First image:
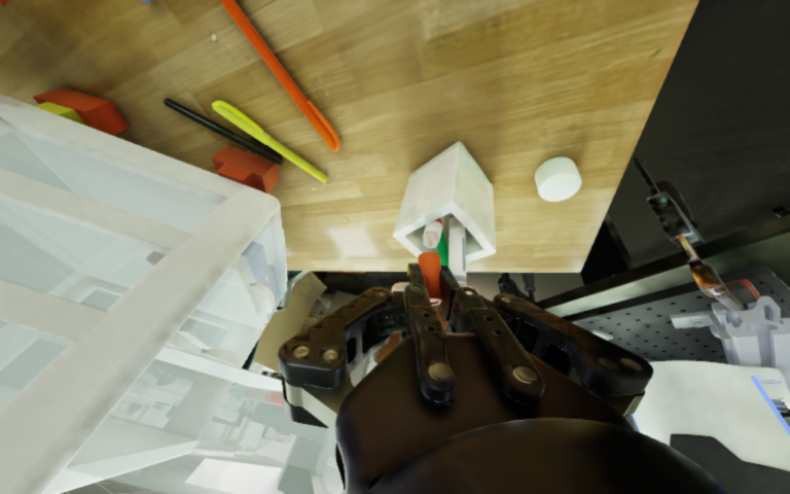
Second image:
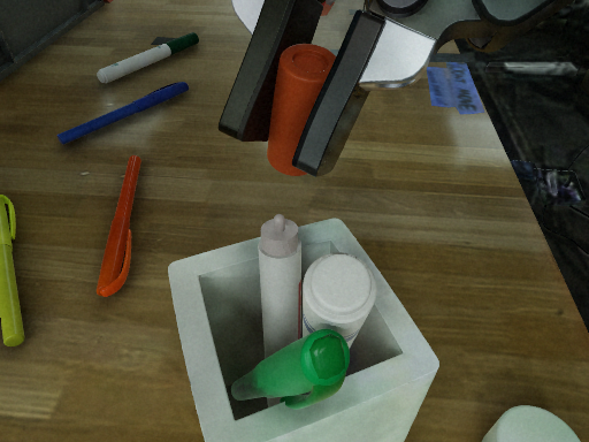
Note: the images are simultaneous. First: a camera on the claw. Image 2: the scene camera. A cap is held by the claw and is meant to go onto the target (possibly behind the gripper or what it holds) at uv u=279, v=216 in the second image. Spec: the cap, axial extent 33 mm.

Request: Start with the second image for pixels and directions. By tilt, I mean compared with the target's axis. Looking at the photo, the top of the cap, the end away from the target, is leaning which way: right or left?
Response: right

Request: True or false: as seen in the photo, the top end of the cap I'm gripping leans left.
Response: False

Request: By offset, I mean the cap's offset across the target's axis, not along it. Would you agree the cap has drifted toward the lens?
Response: No

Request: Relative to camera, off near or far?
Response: Far

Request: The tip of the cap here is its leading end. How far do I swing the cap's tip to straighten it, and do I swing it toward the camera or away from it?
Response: 12°, toward the camera

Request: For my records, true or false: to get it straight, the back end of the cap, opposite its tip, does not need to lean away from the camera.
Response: False

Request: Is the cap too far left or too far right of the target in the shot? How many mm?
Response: Right, 5 mm
